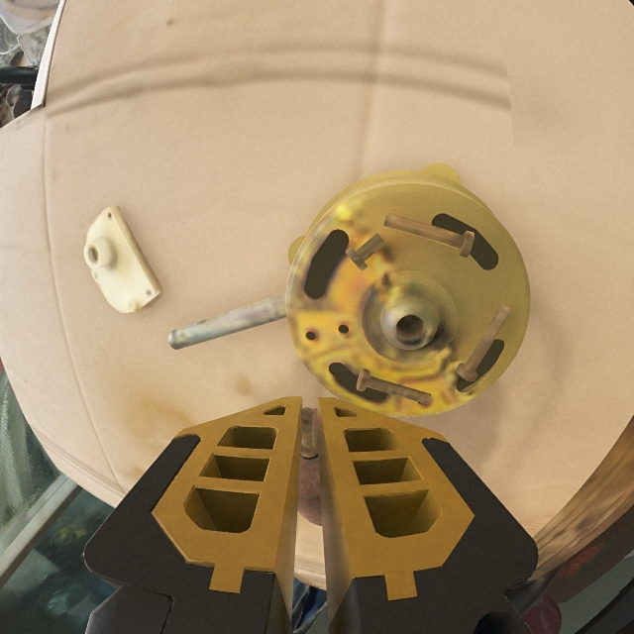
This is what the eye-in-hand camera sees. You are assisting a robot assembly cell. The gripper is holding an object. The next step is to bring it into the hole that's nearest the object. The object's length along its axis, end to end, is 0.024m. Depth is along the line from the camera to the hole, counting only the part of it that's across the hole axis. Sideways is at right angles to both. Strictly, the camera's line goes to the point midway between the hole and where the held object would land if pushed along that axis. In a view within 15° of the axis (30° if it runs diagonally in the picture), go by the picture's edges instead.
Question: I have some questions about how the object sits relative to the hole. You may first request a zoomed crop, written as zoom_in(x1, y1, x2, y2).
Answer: zoom_in(240, 370, 360, 490)
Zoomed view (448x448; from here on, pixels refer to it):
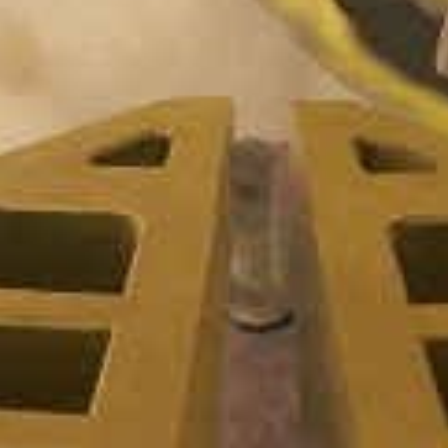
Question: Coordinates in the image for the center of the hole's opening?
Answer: [266, 295]
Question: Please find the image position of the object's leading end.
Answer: [258, 294]
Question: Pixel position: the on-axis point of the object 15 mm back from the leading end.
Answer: [253, 213]
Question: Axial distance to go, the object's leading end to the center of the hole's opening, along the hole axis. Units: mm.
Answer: 4.8 mm
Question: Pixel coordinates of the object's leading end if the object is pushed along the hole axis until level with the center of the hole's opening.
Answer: [272, 318]
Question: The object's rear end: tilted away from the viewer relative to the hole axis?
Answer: No
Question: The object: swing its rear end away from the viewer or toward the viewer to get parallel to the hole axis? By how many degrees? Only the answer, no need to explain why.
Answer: Away, 11°
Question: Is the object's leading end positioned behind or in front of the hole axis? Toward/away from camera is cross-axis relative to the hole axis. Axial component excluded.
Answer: In front
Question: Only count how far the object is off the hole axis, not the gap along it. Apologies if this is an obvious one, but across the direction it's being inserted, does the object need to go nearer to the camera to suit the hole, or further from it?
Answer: further
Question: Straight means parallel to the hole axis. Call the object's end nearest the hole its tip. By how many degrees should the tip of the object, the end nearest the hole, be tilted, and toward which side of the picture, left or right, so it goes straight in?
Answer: 11° to the right
